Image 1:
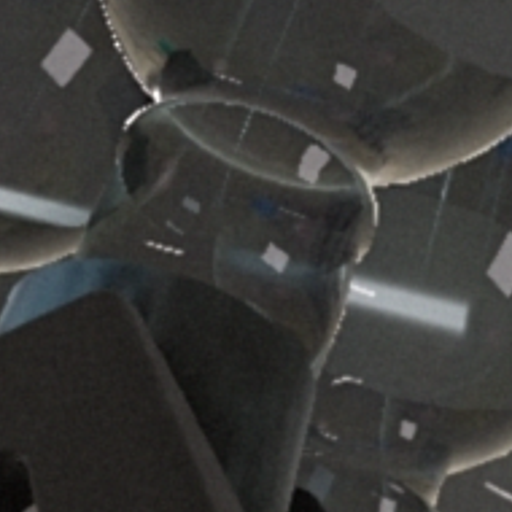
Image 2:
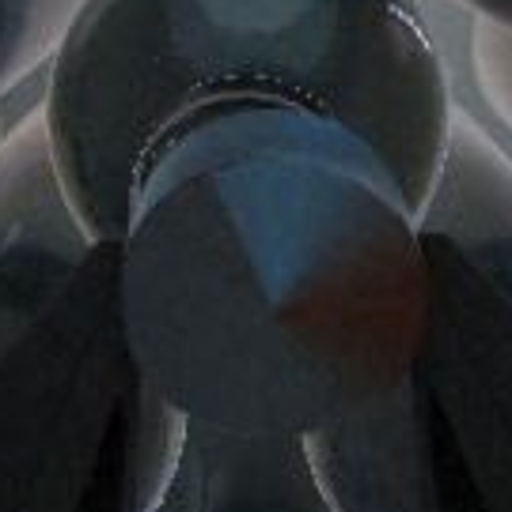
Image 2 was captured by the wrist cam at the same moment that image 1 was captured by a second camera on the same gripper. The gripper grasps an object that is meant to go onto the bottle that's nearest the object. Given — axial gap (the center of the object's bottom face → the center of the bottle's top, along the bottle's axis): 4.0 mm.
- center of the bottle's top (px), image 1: x=187, y=335
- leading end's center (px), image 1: x=159, y=355
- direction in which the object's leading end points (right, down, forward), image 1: [0.27, -0.72, 0.64]
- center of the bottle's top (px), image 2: x=243, y=224
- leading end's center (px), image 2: x=271, y=239
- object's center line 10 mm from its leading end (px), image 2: x=272, y=278
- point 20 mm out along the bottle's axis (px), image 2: x=240, y=288
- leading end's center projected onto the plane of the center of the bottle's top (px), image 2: x=271, y=228
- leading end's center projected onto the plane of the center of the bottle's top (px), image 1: x=174, y=317
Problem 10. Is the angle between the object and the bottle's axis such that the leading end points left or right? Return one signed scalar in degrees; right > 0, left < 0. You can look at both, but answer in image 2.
0.2
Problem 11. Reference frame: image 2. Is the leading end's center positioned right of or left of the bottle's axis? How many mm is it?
right, 2.9 mm
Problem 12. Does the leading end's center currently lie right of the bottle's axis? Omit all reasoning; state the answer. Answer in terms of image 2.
yes
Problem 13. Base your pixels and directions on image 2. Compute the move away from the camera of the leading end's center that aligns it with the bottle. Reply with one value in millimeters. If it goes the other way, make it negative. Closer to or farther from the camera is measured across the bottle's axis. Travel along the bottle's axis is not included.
-0.4
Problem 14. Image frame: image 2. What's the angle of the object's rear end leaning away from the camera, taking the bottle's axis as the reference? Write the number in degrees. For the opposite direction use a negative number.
4.1
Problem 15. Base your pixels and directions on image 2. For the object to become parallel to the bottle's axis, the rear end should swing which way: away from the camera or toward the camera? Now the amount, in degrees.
toward, 4.1°
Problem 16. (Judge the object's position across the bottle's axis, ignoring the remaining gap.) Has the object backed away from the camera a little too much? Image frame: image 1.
No
